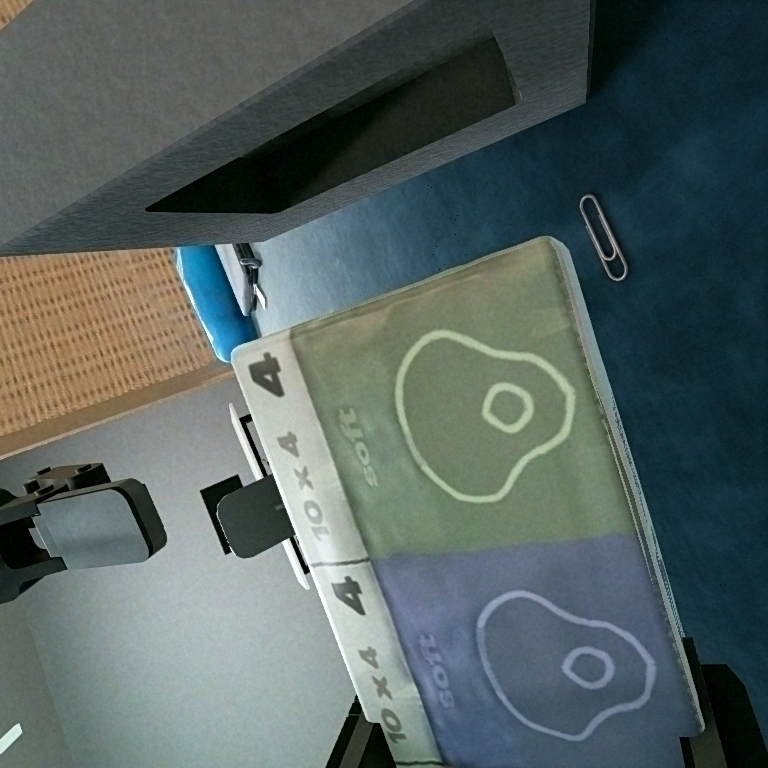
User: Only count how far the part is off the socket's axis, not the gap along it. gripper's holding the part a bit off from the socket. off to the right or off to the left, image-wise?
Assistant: to the right
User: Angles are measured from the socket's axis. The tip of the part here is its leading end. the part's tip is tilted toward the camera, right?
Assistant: no
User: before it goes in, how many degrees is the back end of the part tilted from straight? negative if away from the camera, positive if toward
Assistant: +3.4°
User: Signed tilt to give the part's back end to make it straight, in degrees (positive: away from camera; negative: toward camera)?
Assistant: +3.4°
